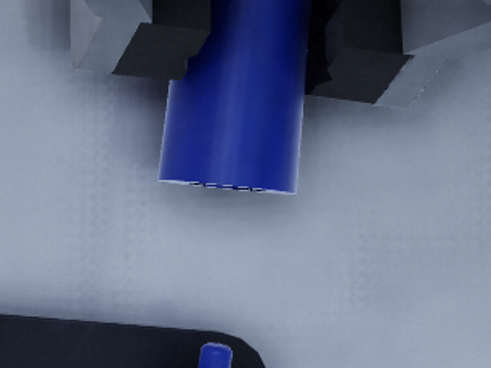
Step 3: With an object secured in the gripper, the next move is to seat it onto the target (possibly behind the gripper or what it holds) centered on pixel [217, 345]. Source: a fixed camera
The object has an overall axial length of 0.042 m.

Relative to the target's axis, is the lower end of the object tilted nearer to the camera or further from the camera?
Nearer
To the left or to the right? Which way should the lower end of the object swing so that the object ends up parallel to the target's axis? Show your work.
Lower end at [226, 187]
20 mm back along its center line: [241, 39]
If it were straight, that would be at [246, 39]
The difference has a component of 4.7 px to the left
At about 7.41 px/mm, that's 4.7 / 7.41 = 0.6 mm
Its tail end leans asin(0.6 / 20) = 2° that way, so its lower end points to the right
Final answer: Left
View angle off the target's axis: 80 degrees
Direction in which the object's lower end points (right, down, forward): [-0.10, 0.99, 0.05]
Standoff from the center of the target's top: 21.8 mm
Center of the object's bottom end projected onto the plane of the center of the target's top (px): [205, 344]
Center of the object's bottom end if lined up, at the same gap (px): [238, 188]
